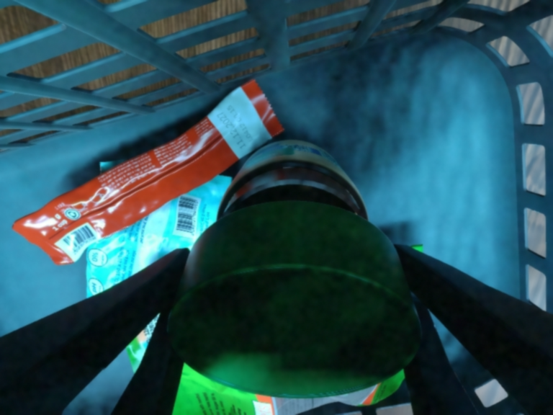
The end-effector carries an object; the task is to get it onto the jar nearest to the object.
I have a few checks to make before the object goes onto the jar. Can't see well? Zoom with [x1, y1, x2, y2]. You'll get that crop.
[130, 90, 440, 400]
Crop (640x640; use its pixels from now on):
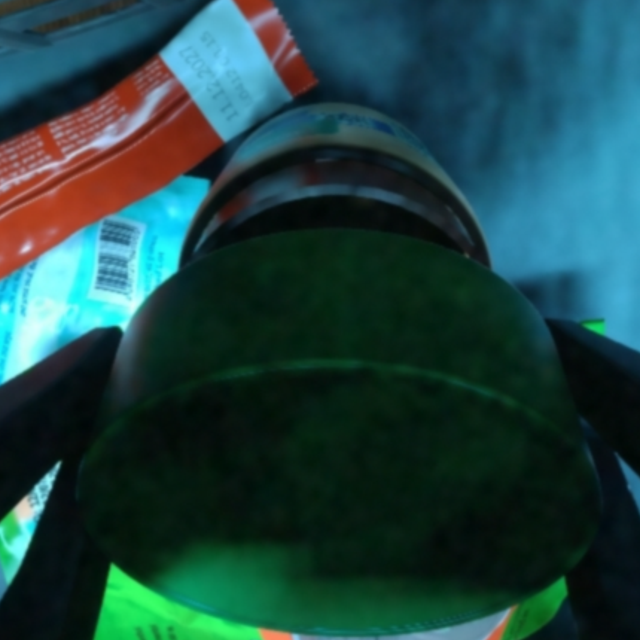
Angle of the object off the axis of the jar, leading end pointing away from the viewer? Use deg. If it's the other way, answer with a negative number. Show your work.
Leading end at (334, 400)
20 mm back along its center line: (333, 527)
If it were straight, that would be at (335, 490)
The difference has a component of 42.9 px away from the viewer
At about 6.48 px/mm, that's 42.9 / 6.48 = 6.6 mm
Its back end leans asin(6.6 / 20) = 19° that way, so its leading end points toward the viewer
So: -19
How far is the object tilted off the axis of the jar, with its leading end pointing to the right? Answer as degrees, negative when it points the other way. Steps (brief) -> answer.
Leading end at (334, 400)
20 mm back along its center line: (333, 527)
If it were straight, that would be at (335, 490)
The difference has a component of 2.8 px to the left
At about 7.99 px/mm, that's 2.8 / 7.99 = 0.4 mm
Its back end leans asin(0.4 / 20) = 1° that way, so its leading end points to the right
So: 1
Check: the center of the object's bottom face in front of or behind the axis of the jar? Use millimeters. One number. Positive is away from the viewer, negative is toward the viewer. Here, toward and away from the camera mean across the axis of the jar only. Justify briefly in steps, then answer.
Leading end at (334, 400), jar at (335, 350)
Gap along the axis ≈ 14.6 mm
Pushed straight on, it lands at (333, 353)
Its miss has a component of 3.2 px away from the viewer
Scale that way ≈ 5.13 px/mm
Offset = 3.2 / 5.13 = 0.6 mm
So: 0.6
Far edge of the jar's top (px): (337, 490)
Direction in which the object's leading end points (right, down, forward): [0.04, -0.62, 0.78]
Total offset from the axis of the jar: 0.7 mm
